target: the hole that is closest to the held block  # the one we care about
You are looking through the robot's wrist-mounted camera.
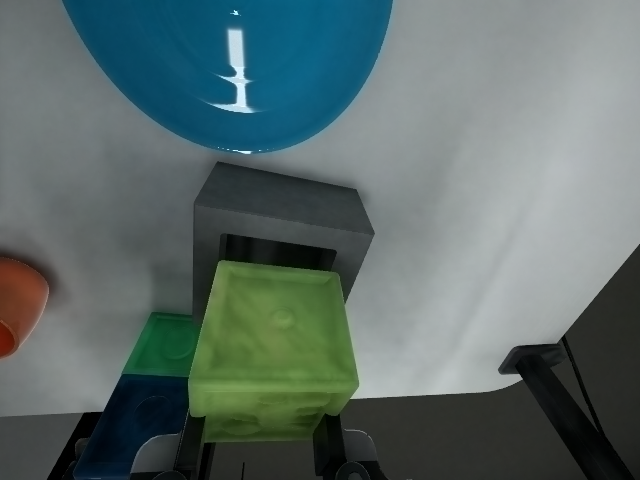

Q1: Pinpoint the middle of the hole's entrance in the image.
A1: (272, 283)
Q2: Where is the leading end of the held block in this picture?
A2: (272, 301)
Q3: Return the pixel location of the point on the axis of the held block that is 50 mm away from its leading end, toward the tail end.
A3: (268, 408)
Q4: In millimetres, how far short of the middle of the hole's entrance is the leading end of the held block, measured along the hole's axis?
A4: 10.0 mm
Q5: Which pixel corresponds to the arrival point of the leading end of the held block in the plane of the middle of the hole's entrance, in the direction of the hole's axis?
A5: (273, 287)
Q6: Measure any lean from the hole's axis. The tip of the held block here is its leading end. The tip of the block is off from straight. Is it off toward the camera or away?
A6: toward
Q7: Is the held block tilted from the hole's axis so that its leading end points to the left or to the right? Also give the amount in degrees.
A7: Left, 1°
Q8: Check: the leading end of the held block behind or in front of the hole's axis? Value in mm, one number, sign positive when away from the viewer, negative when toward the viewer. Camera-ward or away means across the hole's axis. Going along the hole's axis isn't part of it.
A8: 2.9
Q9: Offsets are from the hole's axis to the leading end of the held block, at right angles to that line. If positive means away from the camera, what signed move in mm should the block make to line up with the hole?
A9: -2.9 mm
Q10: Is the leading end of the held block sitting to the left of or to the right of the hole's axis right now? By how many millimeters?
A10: Right, 1.0 mm
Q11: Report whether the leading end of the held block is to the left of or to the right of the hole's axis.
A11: Right
